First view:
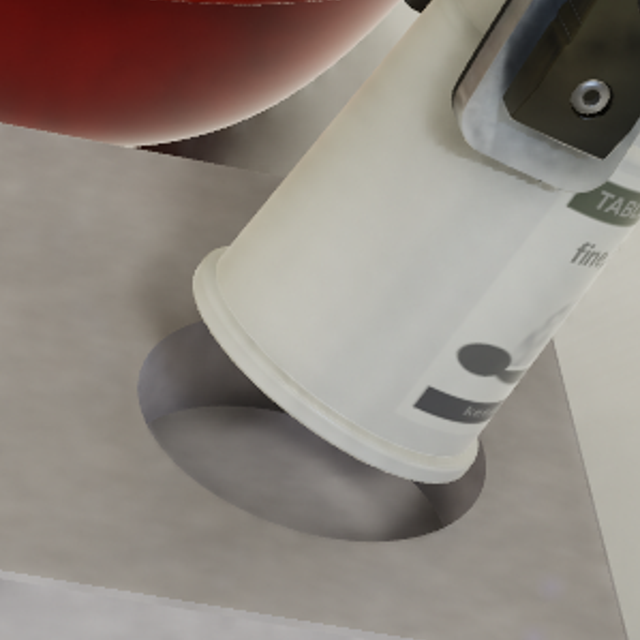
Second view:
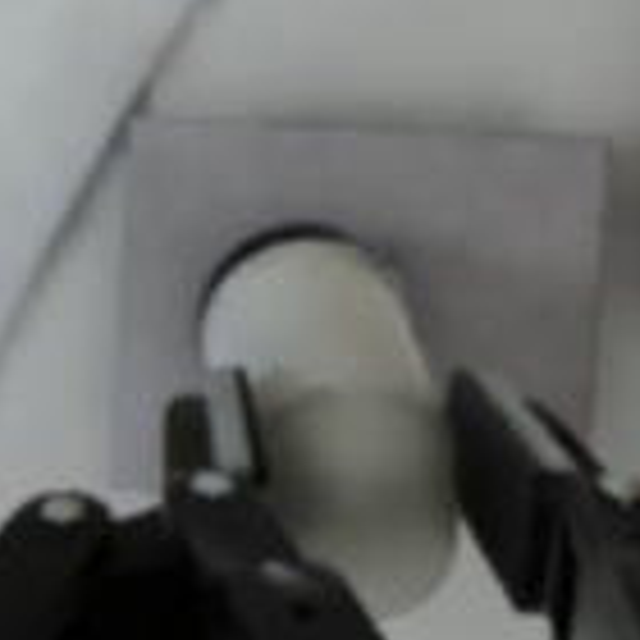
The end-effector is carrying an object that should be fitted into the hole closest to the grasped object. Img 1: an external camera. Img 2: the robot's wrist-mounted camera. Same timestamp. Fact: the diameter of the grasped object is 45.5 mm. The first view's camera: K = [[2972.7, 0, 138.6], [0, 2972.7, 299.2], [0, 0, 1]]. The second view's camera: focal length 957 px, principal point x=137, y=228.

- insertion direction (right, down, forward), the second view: [0.12, -0.02, 0.99]
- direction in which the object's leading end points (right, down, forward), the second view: [0.02, -0.37, 0.93]
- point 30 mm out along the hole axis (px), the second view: x=313, y=350
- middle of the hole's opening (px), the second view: x=304, y=331
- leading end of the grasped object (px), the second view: x=305, y=335
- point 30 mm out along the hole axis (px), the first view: x=374, y=246
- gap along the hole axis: 9.4 mm
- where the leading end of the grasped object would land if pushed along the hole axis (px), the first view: x=311, y=424
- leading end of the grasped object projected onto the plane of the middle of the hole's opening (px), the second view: x=303, y=330
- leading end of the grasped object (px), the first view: x=330, y=370
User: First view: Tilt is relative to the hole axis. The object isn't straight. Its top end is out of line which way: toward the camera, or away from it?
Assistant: away
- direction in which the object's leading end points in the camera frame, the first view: [-0.55, 0.75, 0.36]
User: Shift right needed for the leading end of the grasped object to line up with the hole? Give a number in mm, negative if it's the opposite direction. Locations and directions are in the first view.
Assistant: 0.1
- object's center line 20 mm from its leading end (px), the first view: x=416, y=258
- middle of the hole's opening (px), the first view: x=312, y=423
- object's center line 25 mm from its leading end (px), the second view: x=324, y=396
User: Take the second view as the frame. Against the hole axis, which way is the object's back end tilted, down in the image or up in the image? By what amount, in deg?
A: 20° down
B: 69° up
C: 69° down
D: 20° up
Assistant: A
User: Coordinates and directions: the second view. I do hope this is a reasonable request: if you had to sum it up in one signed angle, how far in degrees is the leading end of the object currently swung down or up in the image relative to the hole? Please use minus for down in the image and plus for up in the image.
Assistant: +20°
